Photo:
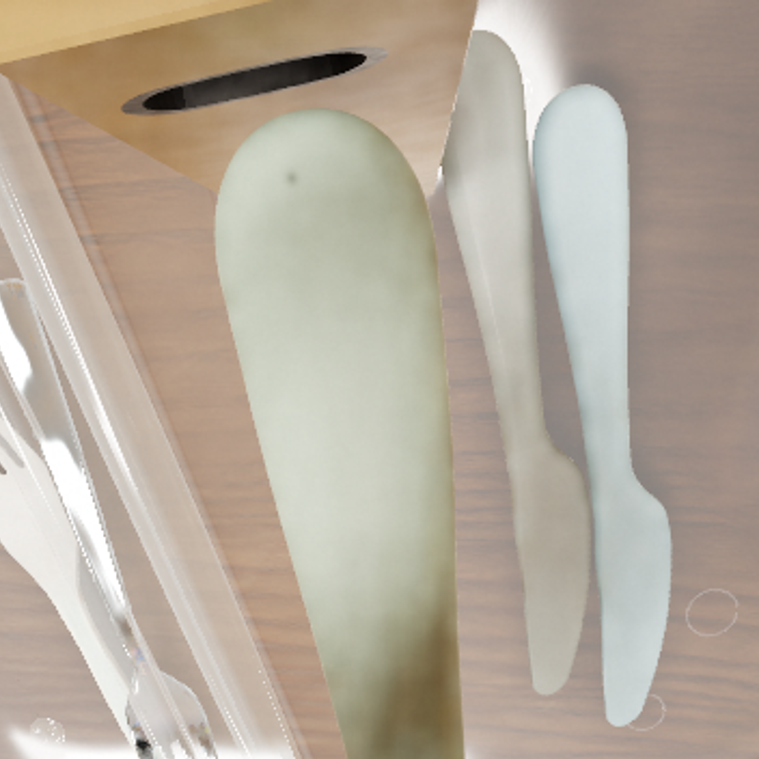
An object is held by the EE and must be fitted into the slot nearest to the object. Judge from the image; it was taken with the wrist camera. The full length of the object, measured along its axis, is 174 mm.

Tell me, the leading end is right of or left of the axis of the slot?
Right

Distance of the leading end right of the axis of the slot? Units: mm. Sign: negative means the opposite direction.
+4.0

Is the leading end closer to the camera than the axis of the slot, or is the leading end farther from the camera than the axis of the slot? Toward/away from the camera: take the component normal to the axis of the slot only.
Closer

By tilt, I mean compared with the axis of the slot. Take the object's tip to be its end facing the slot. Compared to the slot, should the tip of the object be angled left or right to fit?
Left.

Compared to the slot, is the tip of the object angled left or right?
Right.

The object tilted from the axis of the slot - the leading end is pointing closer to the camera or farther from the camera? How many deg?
11° farther

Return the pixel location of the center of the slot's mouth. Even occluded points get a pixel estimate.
(253, 82)

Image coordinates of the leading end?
(301, 113)

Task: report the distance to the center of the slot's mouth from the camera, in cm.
9.6 cm

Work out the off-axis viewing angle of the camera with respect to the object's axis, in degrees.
67

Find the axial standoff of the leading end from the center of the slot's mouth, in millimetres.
4.1

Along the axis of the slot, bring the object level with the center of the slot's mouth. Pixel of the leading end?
(292, 65)
